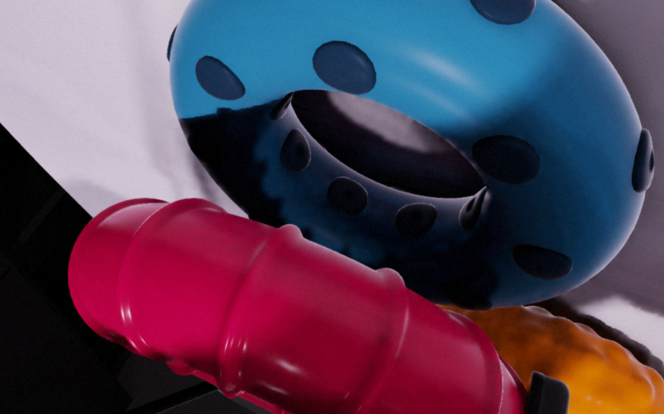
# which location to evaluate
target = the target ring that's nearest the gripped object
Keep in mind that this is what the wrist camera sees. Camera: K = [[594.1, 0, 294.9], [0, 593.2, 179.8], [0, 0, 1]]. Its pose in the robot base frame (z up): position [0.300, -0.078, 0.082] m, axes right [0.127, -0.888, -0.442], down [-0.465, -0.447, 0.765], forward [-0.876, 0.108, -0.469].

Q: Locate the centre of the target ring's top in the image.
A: [353, 204]
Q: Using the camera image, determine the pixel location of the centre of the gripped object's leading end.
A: [314, 287]
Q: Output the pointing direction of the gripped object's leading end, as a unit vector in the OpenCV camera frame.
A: [0.40, -0.84, 0.36]
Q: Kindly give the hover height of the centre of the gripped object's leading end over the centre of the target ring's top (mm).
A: 11.3 mm
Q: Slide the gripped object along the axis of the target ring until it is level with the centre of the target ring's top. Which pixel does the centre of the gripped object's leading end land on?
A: [336, 244]
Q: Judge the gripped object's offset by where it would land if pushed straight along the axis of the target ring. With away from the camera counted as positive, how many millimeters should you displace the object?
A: -20.4 mm
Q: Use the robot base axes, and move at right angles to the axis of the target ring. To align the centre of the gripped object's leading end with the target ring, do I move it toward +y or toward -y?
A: +y
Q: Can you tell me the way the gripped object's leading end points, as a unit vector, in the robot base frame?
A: [0.13, 0.06, -0.99]
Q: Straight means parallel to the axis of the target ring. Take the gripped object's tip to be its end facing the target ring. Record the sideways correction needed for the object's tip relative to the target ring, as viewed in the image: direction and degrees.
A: Right, 3°
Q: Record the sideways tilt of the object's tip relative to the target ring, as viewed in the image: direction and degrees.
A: Left, 3°
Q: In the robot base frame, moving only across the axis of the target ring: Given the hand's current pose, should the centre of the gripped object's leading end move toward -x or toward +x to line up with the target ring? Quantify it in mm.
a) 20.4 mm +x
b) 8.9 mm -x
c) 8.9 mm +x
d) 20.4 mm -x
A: a
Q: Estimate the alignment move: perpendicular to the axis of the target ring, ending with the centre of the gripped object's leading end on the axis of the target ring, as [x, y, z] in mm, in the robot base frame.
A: [20.4, 0.6, 0.0]
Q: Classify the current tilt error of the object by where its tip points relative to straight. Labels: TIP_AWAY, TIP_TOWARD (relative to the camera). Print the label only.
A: TIP_TOWARD
